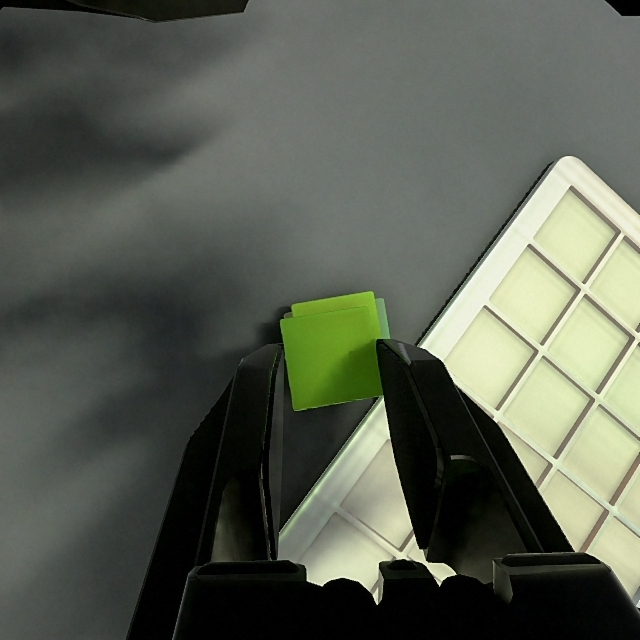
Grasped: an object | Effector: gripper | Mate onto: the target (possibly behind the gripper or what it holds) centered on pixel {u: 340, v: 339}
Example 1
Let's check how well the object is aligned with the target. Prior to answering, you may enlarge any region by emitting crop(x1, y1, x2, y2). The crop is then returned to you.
crop(230, 190, 500, 460)
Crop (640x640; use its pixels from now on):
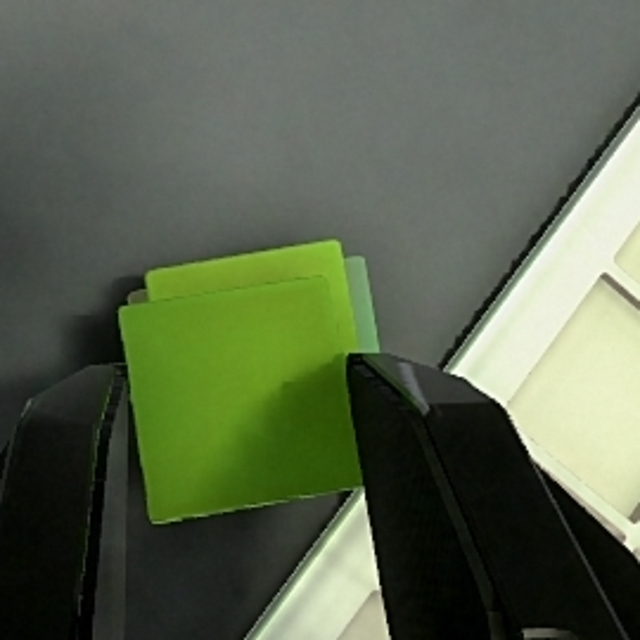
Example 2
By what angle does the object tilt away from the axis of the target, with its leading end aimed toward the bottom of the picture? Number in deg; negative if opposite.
16
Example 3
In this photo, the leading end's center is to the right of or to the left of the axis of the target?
Left
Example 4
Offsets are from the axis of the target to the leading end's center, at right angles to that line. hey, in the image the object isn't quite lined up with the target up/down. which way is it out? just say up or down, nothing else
down
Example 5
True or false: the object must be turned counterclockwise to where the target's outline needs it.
True
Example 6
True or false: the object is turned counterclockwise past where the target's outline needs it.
False
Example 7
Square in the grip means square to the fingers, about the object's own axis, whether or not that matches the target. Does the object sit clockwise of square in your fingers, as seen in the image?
No
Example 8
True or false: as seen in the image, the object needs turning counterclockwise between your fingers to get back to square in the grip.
False
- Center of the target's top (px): (261, 353)
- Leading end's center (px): (240, 398)
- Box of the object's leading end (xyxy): [118, 282, 368, 525]
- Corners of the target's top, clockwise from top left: (143, 270), (339, 237), (376, 434), (180, 475)
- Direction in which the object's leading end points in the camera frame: [-0.04, 0.32, 0.95]
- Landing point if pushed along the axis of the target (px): (231, 395)
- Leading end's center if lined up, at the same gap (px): (272, 354)
